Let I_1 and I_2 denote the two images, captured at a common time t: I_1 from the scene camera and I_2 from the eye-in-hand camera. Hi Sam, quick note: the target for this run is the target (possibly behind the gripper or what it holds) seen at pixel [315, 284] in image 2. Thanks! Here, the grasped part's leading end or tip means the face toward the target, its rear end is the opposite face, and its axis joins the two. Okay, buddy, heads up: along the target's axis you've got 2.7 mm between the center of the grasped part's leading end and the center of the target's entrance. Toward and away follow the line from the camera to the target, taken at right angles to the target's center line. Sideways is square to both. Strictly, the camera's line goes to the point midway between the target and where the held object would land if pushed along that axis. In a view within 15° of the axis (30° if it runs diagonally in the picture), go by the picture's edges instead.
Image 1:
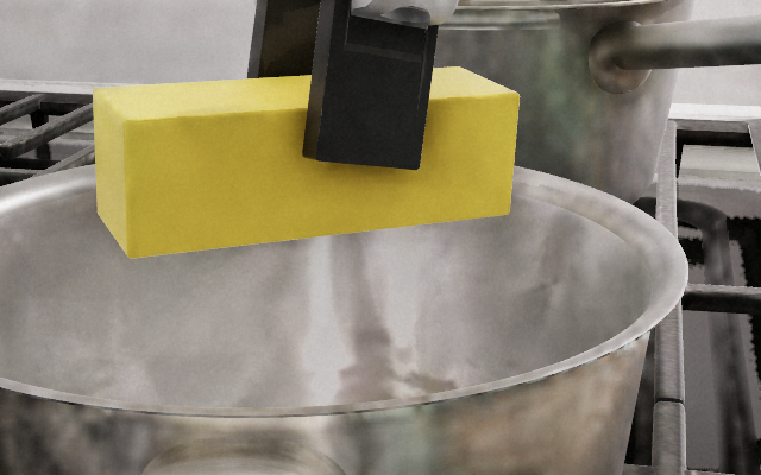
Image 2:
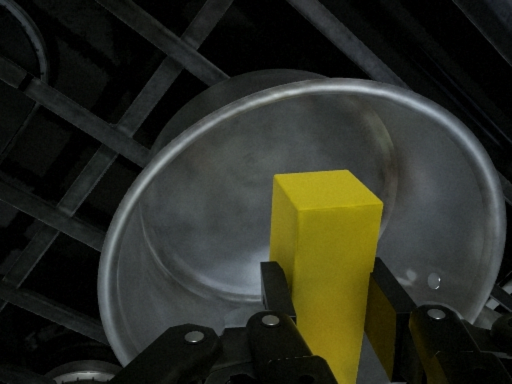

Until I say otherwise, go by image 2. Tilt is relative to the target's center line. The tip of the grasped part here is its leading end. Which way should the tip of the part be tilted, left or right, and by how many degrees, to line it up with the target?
Right, 4 degrees

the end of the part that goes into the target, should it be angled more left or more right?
right

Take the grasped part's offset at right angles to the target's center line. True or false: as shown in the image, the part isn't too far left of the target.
False

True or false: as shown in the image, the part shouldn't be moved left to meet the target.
True

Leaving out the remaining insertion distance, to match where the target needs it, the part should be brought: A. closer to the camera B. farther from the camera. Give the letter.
B

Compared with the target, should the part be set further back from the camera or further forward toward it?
Further back

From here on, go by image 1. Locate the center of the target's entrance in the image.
(287, 241)

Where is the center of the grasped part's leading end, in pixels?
(308, 215)

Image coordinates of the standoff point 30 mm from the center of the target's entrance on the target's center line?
(283, 91)

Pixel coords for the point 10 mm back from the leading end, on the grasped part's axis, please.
(309, 168)

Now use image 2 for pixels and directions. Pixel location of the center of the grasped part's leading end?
(302, 274)

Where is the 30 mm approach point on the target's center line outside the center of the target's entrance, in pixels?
(342, 340)

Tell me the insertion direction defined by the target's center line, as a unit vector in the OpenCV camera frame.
[-0.18, -0.44, 0.88]

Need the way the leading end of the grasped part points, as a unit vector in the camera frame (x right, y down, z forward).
[-0.24, -0.41, 0.88]

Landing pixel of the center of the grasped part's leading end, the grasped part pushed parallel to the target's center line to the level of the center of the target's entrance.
(300, 270)

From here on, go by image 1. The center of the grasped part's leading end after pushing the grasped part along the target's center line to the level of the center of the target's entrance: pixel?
(308, 227)
